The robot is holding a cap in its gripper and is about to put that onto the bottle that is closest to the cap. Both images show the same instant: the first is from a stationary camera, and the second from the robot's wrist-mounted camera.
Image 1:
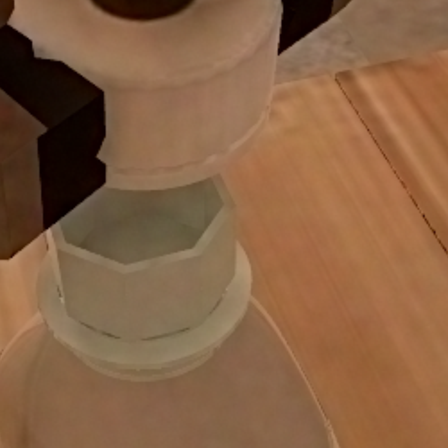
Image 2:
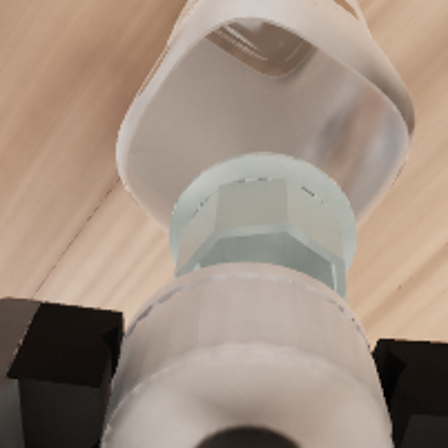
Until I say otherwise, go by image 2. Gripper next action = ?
Tilt the cap's tail end 5.6° to the far side, pivoting on its leading end. Move the cap 2.1 mm right. Then push it straight on.
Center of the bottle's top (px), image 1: (136,200)
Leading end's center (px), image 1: (142,97)
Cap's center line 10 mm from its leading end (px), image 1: (142,35)
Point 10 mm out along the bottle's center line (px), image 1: (131,143)
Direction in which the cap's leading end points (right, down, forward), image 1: [0.01, 0.64, 0.77]
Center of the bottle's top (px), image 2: (262,299)
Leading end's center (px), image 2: (245,372)
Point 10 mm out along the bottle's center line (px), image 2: (261,343)
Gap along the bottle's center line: 16.3 mm
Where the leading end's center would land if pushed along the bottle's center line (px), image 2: (247,295)
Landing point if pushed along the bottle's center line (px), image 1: (149,193)

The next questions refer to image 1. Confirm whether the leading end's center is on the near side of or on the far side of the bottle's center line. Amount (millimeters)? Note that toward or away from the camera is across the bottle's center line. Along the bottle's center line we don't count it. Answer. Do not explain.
1.2 mm to the far side

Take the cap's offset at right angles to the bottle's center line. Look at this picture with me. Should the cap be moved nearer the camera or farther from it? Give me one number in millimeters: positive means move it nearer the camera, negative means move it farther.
+1.2 mm
